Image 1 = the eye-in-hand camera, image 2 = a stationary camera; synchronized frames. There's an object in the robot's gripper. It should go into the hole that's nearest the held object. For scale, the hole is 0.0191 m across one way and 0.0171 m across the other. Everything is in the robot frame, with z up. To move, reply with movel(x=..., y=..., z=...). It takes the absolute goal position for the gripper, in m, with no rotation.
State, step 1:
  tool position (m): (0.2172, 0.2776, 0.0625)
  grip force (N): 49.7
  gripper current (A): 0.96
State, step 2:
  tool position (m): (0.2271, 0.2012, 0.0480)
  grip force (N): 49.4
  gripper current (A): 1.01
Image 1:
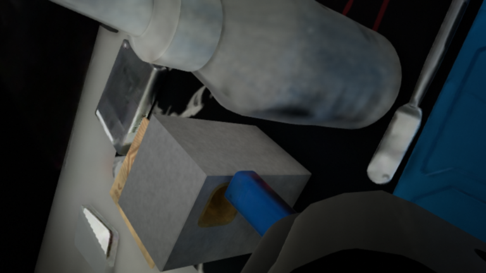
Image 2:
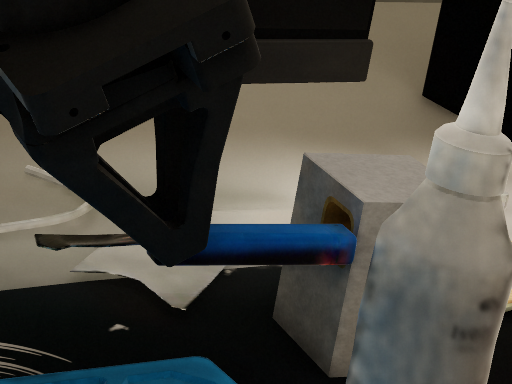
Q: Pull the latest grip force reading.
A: 49.4 N
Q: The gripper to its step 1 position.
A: movel(x=0.2172, y=0.2776, z=0.0625)
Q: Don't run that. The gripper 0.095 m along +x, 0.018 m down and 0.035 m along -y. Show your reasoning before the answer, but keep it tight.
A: Now at (0.2271, 0.2012, 0.0480)
Move by (0.0950, -0.0350, -0.0180)
x: 0.2271 + 0.0950 = 0.3221
y: 0.2012 - 0.0350 = 0.1662
z: 0.0480 - 0.0180 = 0.0300
Answer: movel(x=0.3221, y=0.1662, z=0.0300)
